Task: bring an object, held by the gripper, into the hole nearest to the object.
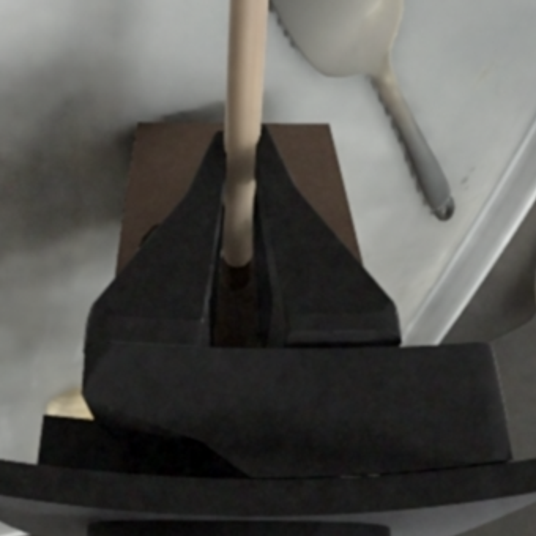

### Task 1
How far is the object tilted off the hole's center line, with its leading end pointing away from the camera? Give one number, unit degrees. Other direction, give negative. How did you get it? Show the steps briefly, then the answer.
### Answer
If it were straight, the object would be seen about 42° from end-on
It's seen about 50° from end-on
Its rear end leans 50 - 42 = 8° farther from the camera, so its leading end points closer to the camera
=> -8
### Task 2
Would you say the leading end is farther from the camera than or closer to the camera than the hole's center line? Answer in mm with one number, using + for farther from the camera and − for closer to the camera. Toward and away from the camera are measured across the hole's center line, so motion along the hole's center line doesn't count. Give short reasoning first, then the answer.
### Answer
Leading end at (237, 252), hole at (238, 255)
Gap along the axis ≈ 1.3 mm
Pushed straight in, it lands at (237, 254)
Its miss has a component of 0.5 px farther from the camera
Scale that way ≈ 2.56 px/mm
Offset = 0.5 / 2.56 = 0.2 mm
=> +0.2
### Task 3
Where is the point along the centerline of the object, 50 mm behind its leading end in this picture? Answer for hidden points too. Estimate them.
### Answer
(243, 95)
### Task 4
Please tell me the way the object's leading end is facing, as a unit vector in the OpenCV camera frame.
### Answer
[-0.07, 0.88, 0.47]
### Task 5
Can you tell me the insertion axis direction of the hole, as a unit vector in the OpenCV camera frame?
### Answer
[-0.07, 0.81, 0.58]
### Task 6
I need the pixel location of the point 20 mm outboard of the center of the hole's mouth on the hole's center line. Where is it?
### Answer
(240, 206)
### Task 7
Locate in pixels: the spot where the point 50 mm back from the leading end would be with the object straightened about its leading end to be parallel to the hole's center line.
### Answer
(243, 110)
